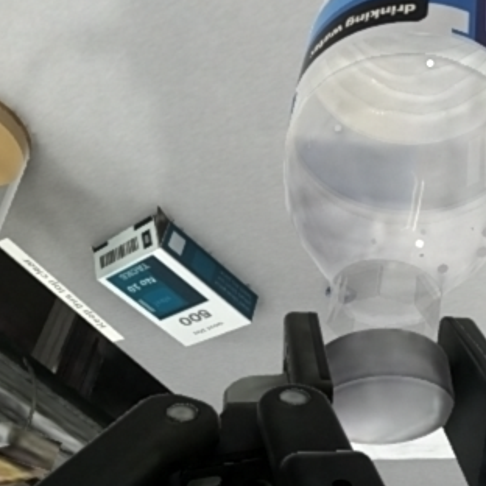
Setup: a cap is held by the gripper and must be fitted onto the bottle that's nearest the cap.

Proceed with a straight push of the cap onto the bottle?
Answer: Not yet. Swing the cap's rear end 11° left, pivoting on its leading end. Move the cap 3.2 mm closer to the camera. Then guide it straight on.
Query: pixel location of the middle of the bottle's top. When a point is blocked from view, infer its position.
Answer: [381, 326]
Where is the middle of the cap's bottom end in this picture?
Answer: [377, 365]
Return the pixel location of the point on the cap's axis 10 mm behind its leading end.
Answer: [381, 405]
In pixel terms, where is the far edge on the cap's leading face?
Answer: [372, 400]
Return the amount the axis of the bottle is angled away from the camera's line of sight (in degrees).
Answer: 54°
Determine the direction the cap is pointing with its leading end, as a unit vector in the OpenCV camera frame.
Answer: [0.05, -0.78, 0.62]
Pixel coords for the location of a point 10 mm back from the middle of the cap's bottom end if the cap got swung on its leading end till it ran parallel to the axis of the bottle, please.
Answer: [372, 405]
